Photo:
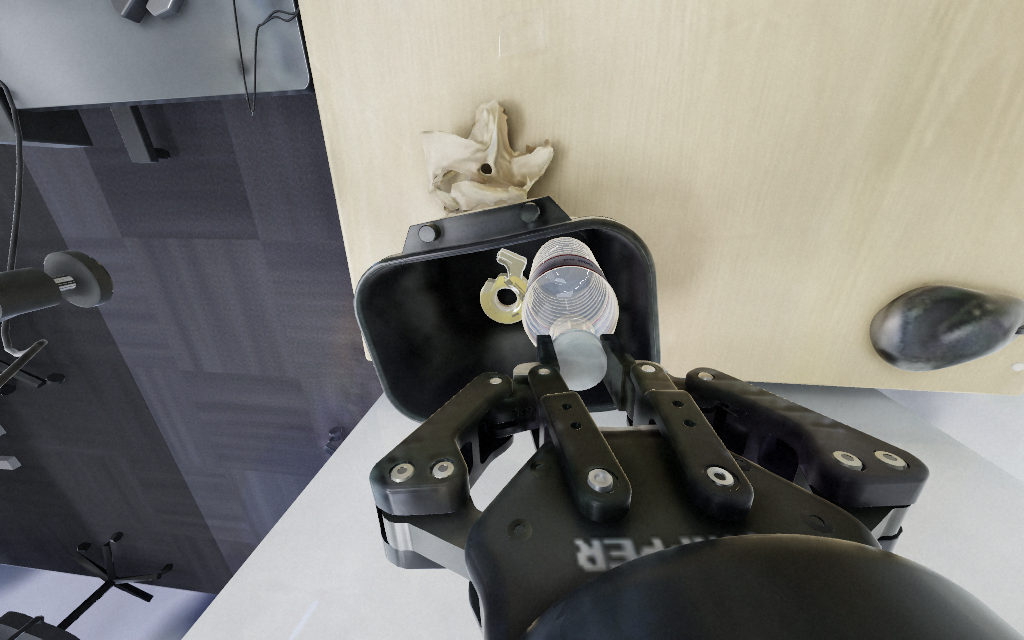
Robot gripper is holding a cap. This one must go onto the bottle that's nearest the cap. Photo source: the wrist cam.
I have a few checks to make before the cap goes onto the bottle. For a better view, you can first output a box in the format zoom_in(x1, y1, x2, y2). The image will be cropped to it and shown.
zoom_in(530, 290, 630, 390)
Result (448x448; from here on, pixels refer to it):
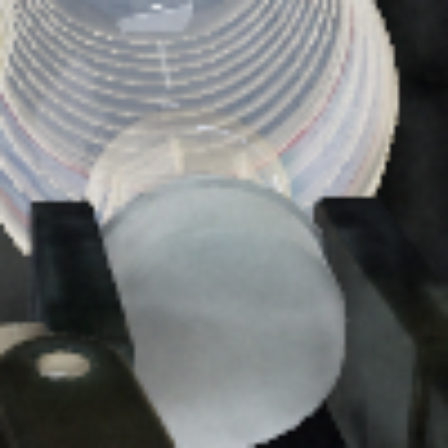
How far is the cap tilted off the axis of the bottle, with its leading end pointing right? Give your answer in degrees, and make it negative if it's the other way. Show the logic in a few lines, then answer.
Leading end at (202, 293)
10 mm back along its center line: (219, 336)
If it were straight, that would be at (208, 337)
The difference has a component of 10.8 px right
At about 9.54 px/mm, that's 10.8 / 9.54 = 1.1 mm
Its back end leans asin(1.1 / 10) = 6° that way, so its leading end points left
=> -6
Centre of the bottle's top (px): (192, 250)
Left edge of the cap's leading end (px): (74, 313)
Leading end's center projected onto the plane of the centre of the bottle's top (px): (196, 246)
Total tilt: 7°
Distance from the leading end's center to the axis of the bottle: 0.7 mm
